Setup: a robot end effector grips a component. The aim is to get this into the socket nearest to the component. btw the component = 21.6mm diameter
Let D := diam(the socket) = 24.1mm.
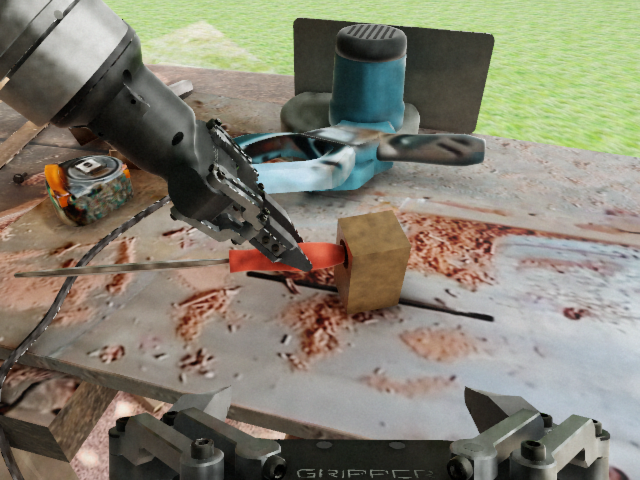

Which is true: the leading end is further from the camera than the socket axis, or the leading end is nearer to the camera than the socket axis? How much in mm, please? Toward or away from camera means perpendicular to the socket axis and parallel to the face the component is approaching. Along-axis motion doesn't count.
Hard to tell from this view: somewhere between 3.0 mm nearer and 11.0 mm further. I'd look again from closer, or from another side.
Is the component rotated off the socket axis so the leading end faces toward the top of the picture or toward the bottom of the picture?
Down
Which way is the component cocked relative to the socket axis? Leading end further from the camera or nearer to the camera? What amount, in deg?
0°
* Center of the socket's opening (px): (343, 253)
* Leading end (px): (342, 253)
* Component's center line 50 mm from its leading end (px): (279, 258)
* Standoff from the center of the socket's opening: 1.2 mm
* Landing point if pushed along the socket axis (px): (344, 253)
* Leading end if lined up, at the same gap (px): (342, 254)
